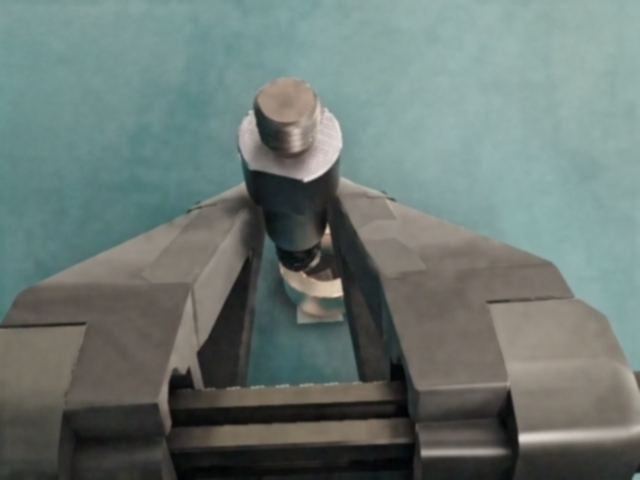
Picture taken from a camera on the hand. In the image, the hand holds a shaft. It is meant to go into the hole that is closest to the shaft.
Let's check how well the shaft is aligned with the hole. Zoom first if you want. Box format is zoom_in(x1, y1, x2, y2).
zoom_in(200, 100, 450, 350)
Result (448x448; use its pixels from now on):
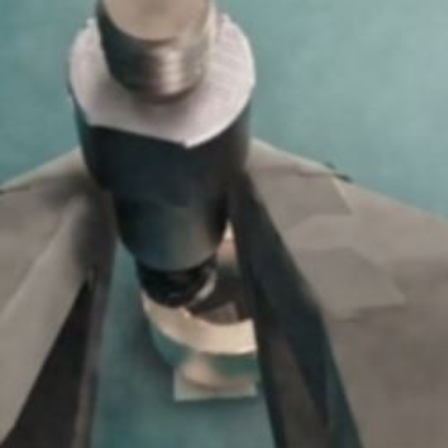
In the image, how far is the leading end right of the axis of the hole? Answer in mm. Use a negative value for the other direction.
-6.9
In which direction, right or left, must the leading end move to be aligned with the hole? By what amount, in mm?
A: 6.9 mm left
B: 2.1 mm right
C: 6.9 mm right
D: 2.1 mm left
C
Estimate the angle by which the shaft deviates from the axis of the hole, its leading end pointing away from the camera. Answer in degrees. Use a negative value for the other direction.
11
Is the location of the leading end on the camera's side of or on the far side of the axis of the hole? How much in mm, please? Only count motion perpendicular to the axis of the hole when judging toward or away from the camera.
camera's side, 0.1 mm
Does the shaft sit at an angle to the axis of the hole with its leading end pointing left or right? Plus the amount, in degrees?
left, 3 degrees
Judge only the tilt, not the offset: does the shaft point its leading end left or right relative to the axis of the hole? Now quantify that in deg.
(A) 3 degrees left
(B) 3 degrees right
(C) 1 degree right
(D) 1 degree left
A
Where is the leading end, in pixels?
[178, 276]
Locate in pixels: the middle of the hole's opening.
[225, 281]
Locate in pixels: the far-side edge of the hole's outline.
[218, 240]
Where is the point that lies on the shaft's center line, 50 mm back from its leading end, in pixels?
[162, 94]
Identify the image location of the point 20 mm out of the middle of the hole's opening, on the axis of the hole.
[215, 200]
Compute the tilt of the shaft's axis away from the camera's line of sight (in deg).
24 degrees
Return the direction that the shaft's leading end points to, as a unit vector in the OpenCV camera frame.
[0.00, 0.42, 0.91]
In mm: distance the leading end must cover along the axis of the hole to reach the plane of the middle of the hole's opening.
3.3 mm
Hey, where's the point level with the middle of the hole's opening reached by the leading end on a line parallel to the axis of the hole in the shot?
[180, 289]
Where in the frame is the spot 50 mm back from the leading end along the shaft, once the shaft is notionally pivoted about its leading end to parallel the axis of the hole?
[133, 32]
